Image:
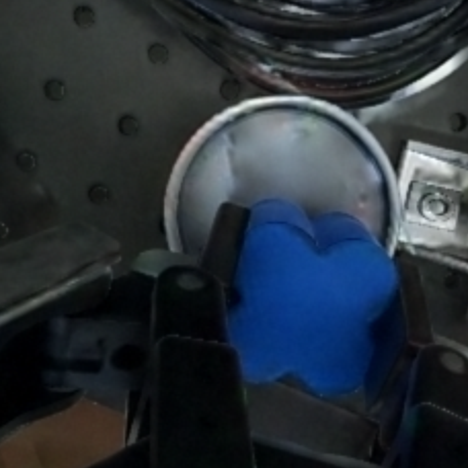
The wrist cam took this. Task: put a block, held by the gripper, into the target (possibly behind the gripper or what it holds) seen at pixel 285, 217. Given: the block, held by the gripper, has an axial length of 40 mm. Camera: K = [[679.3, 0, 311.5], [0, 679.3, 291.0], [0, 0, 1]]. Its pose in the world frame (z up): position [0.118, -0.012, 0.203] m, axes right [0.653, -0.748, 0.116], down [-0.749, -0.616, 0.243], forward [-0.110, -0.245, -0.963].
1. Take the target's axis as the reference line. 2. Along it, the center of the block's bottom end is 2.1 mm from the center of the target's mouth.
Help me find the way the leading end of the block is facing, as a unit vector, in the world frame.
[0.04, -0.03, -1.00]

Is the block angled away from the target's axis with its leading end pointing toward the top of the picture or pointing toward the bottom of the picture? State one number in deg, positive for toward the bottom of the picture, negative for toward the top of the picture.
-1

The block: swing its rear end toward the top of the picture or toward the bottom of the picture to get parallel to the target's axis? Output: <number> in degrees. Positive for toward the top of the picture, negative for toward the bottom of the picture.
1

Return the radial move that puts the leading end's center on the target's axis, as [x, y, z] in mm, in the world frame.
[8.9, 12.0, 0.0]

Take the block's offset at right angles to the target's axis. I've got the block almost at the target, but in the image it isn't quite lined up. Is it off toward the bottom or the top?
bottom

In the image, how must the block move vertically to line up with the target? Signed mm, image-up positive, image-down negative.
+14.6 mm

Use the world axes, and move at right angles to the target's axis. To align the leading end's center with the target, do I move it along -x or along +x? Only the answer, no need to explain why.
+x

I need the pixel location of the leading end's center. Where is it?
[297, 270]

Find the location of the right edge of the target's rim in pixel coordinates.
[389, 215]

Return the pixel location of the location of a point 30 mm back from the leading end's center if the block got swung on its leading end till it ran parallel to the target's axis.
[310, 298]

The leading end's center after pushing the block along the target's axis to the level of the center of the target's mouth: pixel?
[297, 269]
